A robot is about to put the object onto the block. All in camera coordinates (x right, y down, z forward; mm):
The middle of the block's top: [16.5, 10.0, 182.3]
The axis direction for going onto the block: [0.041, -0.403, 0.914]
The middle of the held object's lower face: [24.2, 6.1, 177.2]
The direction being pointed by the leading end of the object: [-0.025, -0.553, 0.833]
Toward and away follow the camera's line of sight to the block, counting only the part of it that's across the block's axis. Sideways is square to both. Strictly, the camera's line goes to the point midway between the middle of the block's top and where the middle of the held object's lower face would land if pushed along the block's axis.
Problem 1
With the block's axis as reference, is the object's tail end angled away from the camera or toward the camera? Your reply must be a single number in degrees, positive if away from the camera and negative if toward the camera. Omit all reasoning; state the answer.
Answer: 10
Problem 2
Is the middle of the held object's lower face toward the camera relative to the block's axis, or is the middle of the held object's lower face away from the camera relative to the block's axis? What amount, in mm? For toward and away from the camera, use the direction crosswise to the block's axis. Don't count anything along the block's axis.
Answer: Toward, 4.2 mm
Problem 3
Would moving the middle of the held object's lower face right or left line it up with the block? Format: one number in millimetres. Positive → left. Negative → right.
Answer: 8.6
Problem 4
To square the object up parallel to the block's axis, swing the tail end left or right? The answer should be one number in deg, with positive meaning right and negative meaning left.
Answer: -2
